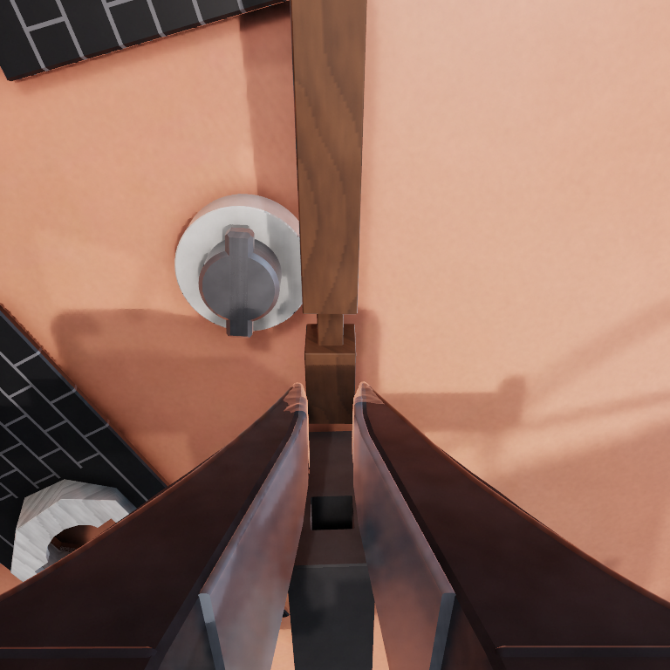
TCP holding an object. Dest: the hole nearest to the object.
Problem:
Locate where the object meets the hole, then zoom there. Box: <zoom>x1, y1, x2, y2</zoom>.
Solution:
<zoom>210, 200, 570, 560</zoom>
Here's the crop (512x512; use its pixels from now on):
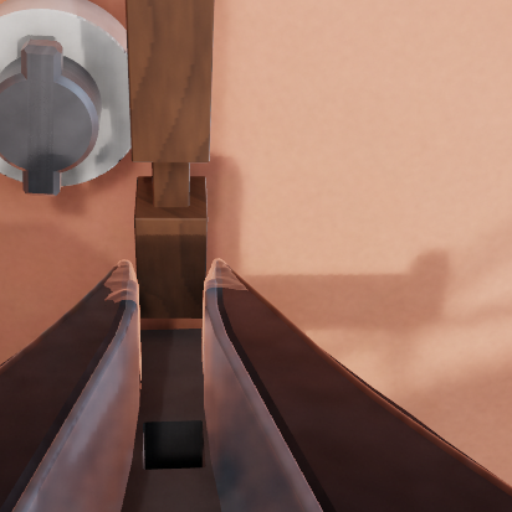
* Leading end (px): (171, 296)
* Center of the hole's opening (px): (173, 444)
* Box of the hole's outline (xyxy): [142, 420, 205, 469]
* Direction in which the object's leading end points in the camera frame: [0.00, 0.79, 0.61]
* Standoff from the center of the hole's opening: 3.4 cm
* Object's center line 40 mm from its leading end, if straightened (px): (166, 50)
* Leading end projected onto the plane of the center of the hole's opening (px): (174, 451)

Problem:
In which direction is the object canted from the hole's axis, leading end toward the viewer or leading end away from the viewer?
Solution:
Away

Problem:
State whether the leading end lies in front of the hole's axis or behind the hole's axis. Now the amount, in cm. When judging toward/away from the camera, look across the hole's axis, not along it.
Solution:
In front, 0.2 cm

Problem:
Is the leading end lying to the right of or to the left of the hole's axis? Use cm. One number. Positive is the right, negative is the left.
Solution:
0.0
